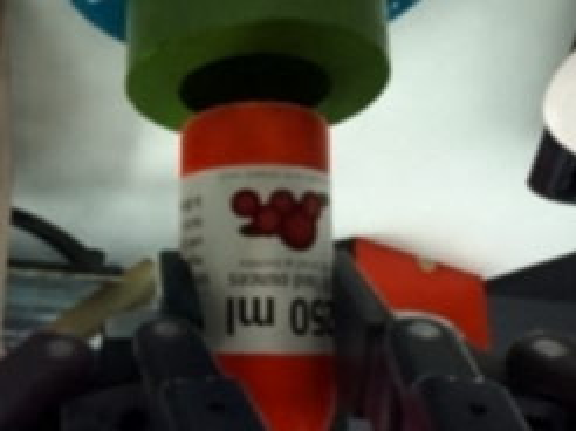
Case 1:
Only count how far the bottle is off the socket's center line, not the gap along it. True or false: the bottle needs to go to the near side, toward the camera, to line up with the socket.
False
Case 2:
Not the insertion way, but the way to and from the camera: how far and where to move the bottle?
2 mm farther from the camera
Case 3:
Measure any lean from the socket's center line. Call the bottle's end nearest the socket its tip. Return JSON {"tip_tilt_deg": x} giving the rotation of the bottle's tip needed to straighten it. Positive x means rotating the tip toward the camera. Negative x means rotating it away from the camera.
{"tip_tilt_deg": -7.4}
